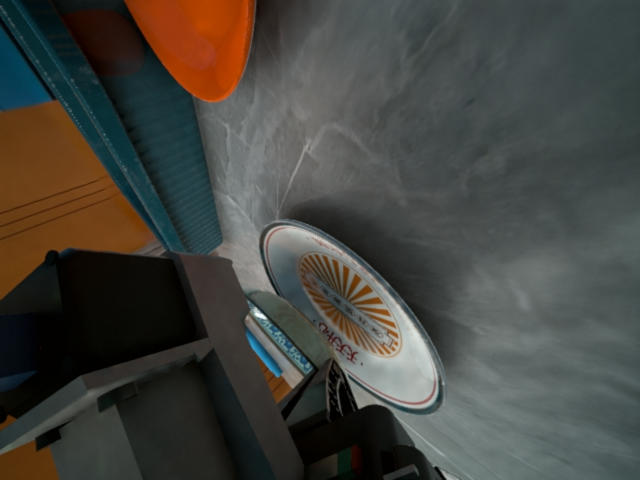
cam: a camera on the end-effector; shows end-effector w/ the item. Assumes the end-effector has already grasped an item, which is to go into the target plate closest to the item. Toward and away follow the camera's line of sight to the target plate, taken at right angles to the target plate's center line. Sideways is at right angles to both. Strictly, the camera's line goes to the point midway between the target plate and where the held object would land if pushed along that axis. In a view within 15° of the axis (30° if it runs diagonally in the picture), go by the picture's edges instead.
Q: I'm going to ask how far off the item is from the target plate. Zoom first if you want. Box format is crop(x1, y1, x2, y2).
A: crop(140, 90, 530, 480)
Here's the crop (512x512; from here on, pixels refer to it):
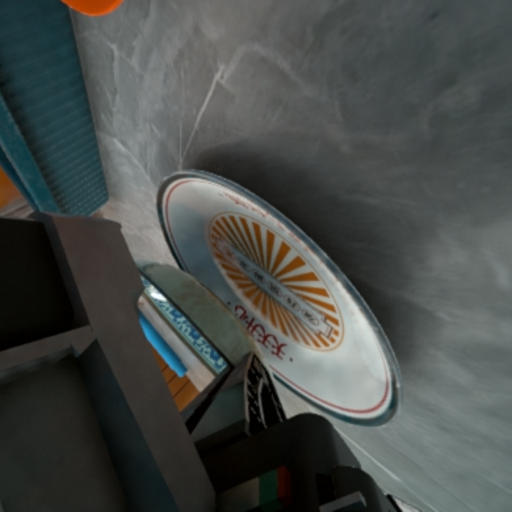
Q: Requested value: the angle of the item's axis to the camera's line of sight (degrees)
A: 80 deg
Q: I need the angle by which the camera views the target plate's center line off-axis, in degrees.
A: 70 deg
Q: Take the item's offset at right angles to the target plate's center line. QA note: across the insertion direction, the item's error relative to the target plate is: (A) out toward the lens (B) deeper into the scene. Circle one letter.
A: B
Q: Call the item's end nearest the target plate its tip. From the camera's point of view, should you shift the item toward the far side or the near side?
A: The near side
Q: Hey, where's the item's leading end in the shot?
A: (218, 313)
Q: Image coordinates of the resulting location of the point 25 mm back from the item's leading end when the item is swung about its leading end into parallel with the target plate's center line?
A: (190, 340)
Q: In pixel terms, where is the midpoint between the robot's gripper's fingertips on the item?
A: (251, 365)
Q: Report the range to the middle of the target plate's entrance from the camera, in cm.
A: 20.1 cm
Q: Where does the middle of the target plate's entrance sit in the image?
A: (248, 301)
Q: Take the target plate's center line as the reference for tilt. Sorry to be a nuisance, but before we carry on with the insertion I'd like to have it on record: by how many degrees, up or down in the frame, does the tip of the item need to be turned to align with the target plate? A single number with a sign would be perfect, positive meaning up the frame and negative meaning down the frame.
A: -3°
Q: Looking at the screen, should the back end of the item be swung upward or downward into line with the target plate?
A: upward
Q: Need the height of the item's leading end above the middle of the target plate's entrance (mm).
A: 10 mm
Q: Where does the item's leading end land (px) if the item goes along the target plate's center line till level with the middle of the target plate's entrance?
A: (228, 303)
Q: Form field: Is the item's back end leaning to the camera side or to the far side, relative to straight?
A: The back end leans 5° to the far side.
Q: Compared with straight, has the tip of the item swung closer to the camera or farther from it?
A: closer
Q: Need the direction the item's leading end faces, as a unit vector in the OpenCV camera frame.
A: [0.67, -0.60, 0.45]
